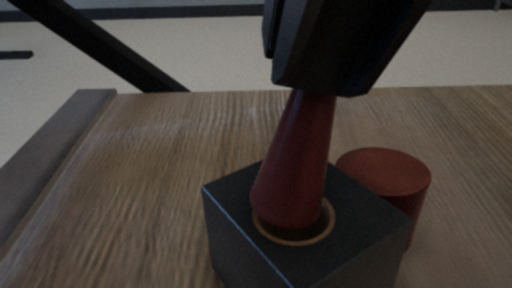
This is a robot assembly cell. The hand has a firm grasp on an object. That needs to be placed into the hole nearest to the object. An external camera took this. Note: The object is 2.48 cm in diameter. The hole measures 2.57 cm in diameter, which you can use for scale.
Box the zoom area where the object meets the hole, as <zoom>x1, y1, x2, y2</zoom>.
<zoom>170, 28, 430, 288</zoom>
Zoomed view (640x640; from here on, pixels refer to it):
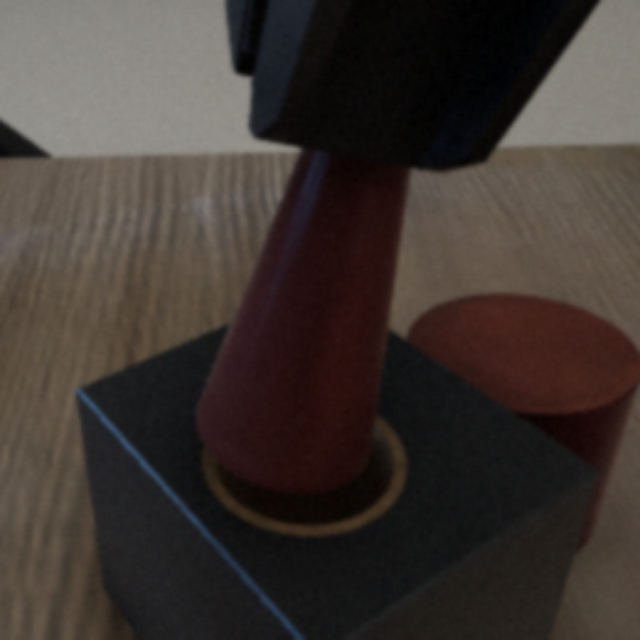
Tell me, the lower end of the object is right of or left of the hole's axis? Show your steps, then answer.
Leading end at (282, 430), hole at (303, 456)
Gap along the axis ≈ 5.0 mm
Pushed straight in, it lands at (282, 455)
Its miss has a component of 21.3 px left
Scale that way ≈ 7.0 px/mm
Offset = 21.3 / 7.0 = 3.0 mm
Answer: Left
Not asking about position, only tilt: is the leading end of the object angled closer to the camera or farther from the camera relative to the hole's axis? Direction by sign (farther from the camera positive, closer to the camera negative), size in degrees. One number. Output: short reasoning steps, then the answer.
If it were straight, the object would be seen about 47° from end-on
It's seen about 50° from end-on
Its back end leans 50 - 47 = 3° farther from the camera, so its leading end points closer to the camera
Answer: -3
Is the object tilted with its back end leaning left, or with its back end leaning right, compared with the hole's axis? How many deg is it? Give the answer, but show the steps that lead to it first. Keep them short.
Leading end at (282, 430)
30 mm back along its center line: (332, 247)
If it were straight, that would be at (287, 247)
The difference has a component of 44.9 px right
At about 8.21 px/mm, that's 44.9 / 8.21 = 5.5 mm
Its back end leans asin(5.5 / 30) = 11° that way, so its leading end points left
Answer: 11° right
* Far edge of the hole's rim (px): (304, 397)
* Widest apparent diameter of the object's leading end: 178 px
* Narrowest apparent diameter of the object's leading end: 114 px
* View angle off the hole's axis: 46°
